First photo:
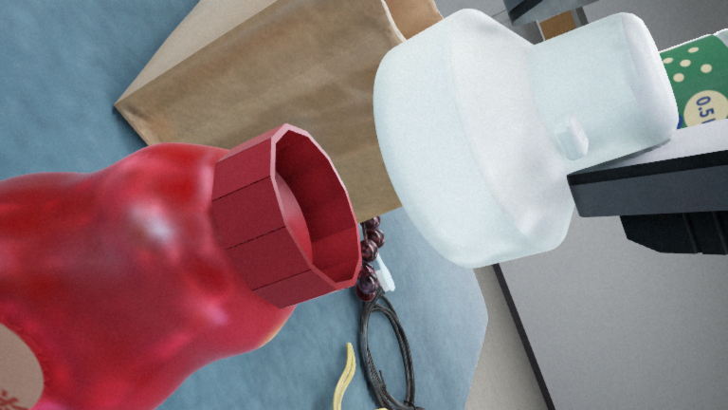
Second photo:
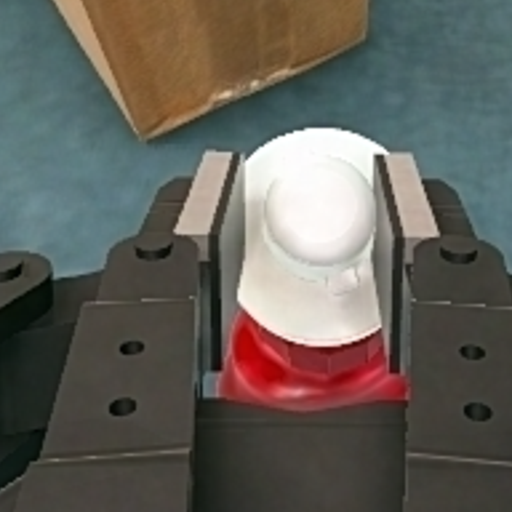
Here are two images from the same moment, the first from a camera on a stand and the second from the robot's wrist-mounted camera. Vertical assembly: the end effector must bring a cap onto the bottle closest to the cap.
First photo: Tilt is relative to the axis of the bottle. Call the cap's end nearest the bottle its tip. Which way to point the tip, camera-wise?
Toward the camera.
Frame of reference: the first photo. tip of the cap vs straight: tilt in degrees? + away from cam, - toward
+16°
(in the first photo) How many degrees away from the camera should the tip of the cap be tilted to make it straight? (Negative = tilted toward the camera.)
-16°
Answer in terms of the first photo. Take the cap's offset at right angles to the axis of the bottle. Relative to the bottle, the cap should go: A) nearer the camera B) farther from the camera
B
